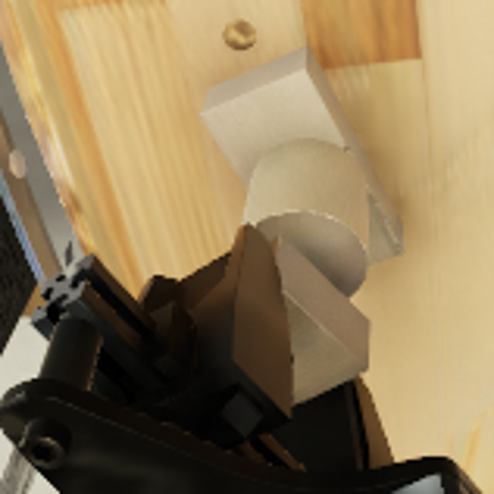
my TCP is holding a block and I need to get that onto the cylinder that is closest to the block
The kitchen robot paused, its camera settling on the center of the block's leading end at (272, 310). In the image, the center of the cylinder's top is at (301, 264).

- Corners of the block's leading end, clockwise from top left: (173, 296), (281, 231), (373, 321), (264, 375)
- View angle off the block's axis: 44°
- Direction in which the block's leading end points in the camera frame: [0.11, -0.47, 0.88]
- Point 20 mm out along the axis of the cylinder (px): (295, 328)
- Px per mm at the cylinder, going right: 4.6
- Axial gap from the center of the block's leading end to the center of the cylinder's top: 11.0 mm
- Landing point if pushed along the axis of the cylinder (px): (276, 276)

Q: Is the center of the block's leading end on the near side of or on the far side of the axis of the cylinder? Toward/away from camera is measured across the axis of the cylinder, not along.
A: Far side

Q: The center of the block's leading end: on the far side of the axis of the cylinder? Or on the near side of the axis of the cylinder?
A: Far side

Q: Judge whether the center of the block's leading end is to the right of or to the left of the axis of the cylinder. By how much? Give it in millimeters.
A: 5.2 mm left

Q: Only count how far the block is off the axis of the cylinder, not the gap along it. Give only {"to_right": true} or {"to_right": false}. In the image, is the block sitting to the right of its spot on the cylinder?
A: {"to_right": false}
